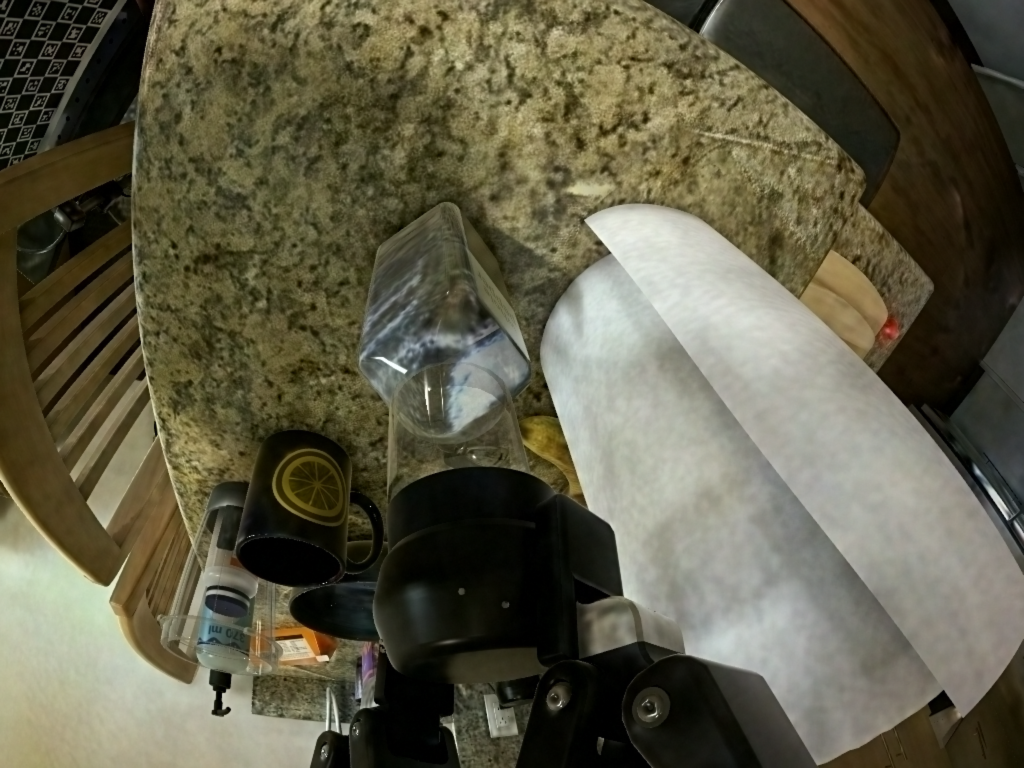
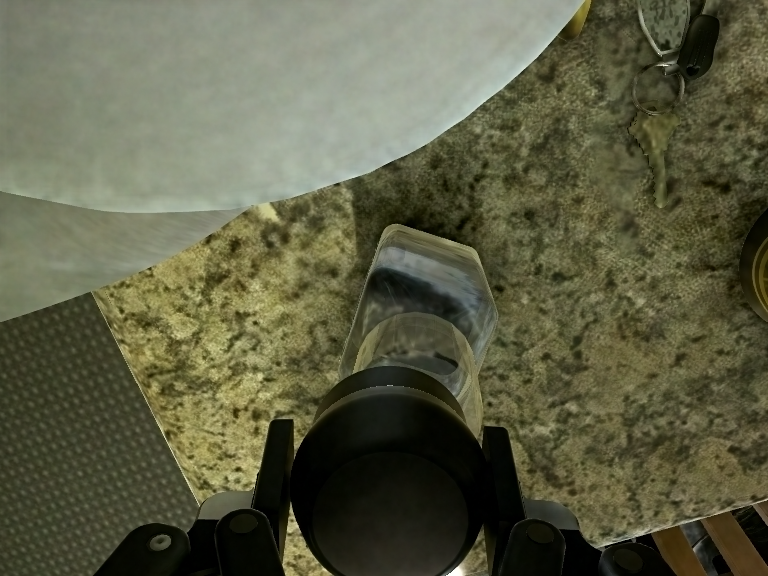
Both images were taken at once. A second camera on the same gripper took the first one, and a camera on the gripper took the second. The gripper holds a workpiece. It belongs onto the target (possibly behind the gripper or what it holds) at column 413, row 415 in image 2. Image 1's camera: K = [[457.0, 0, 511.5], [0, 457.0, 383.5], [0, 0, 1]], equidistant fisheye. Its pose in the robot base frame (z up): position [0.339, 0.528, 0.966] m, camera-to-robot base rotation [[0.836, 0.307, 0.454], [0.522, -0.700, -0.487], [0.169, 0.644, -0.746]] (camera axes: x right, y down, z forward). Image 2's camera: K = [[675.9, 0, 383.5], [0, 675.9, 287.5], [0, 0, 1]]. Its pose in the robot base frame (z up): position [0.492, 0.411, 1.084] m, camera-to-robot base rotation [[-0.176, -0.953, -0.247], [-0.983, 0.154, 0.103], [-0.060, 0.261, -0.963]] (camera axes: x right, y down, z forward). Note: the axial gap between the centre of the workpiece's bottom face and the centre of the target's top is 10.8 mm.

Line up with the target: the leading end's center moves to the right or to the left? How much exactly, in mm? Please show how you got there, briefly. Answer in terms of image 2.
Leading end at [389, 438], target at [413, 415]
Gap along the axis ≈ 10.8 mm
Pushed straight on, it lands at [391, 422]
Its miss has a component of 21.7 px to the left
Scale that way ≈ 3.13 px/mm
Offset = 21.7 / 3.13 = 6.9 mm
Answer: 6.9 mm right
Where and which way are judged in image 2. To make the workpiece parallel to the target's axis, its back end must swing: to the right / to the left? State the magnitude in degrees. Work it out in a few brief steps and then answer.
Leading end at [389, 438]
30 mm back along its center line: [390, 493]
If it were straight, that would be at [383, 492]
The difference has a component of 6.4 px to the right
At about 3.82 px/mm, that's 6.4 / 3.82 = 1.7 mm
Its back end leans asin(1.7 / 30) = 3° that way, so its leading end points to the left
Answer: 3° left
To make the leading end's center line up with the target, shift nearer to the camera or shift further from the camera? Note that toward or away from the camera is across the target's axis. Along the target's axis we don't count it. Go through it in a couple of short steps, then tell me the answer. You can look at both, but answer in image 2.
Image 2: leading end at [389, 438], target at [413, 415]
Image 1: leading end at [473, 517], target at [461, 501]
Let g be the gap along the axis, d the offset away from image 2's camera, and s the offset to the right in image 2
s ≈ -6.9 mm
In image 2 it looks 7.0 mm out along the axis: 0.44 g + 0.9 d + 0.03 s = 7.0
In image 1 it looks 4.9 mm out along the axis: 0.82 g - 0.4 d + 0.41 s = 4.9
Solving: g = 10.8 mm, d = 2.7 mm
Answer: Nearer
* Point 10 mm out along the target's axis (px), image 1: [464, 529]
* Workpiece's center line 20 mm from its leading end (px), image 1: [480, 584]
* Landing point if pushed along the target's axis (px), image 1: [469, 486]
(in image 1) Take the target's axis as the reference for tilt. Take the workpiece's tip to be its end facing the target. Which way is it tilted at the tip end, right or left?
right
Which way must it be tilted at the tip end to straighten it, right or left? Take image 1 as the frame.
left
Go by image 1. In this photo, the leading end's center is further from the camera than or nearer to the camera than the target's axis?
Nearer
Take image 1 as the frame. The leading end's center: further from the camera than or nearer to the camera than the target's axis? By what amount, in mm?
6.9 mm nearer
